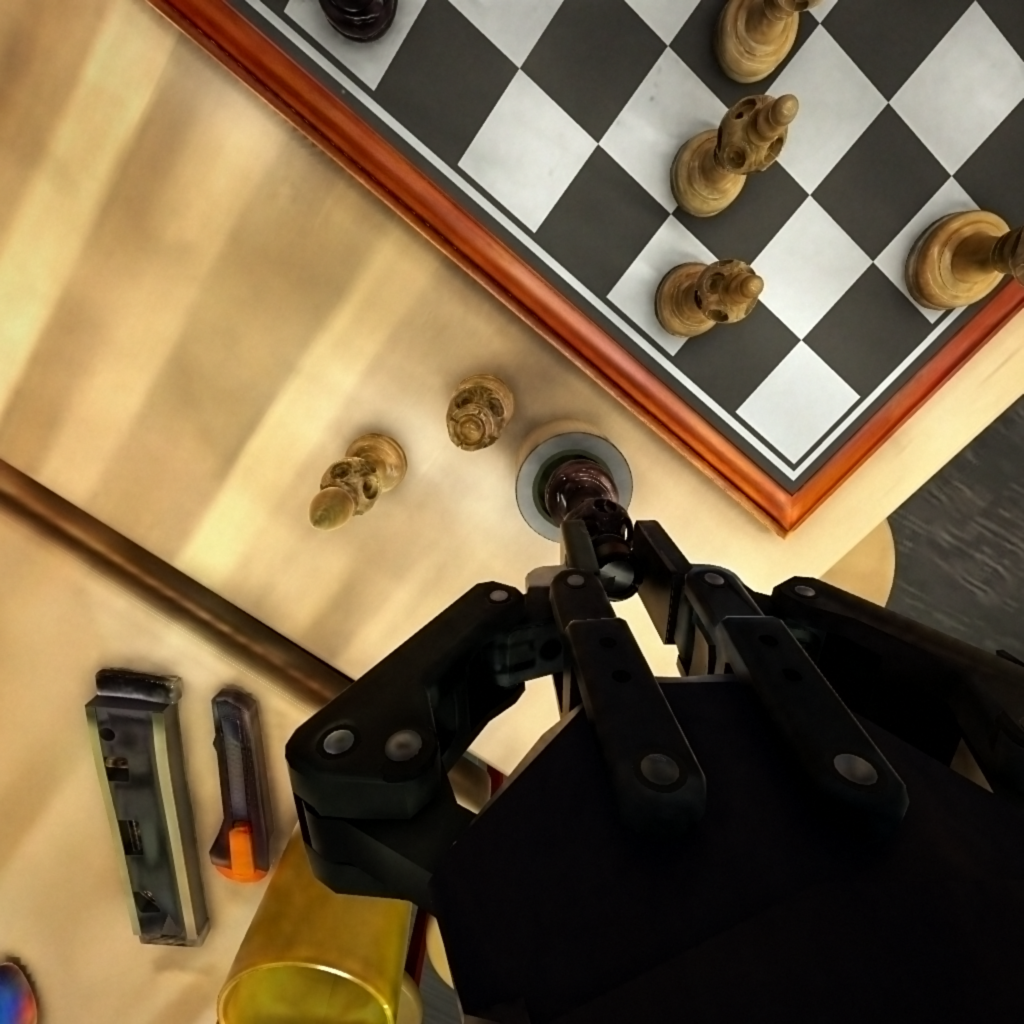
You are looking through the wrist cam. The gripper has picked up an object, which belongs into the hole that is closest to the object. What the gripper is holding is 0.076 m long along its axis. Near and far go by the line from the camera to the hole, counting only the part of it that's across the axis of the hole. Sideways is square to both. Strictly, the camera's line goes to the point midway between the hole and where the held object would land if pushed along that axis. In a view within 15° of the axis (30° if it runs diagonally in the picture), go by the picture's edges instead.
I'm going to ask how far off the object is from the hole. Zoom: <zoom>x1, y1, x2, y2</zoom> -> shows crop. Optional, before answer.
<zoom>490, 430, 700, 640</zoom>
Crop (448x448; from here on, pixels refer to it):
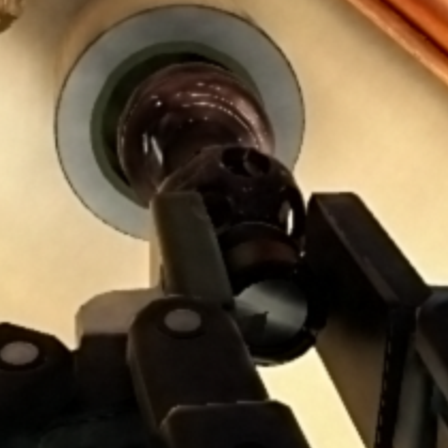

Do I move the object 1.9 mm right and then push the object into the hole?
No. That move goes the wrong way. Move the object 1.9 mm left. Then guide it straight in.

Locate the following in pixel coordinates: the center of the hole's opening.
x=179, y=129

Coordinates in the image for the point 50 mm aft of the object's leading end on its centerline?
x=238, y=230

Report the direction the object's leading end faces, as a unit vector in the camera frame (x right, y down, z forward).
[-0.02, -0.33, 0.94]

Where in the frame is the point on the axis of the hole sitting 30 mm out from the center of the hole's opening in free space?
x=198, y=176
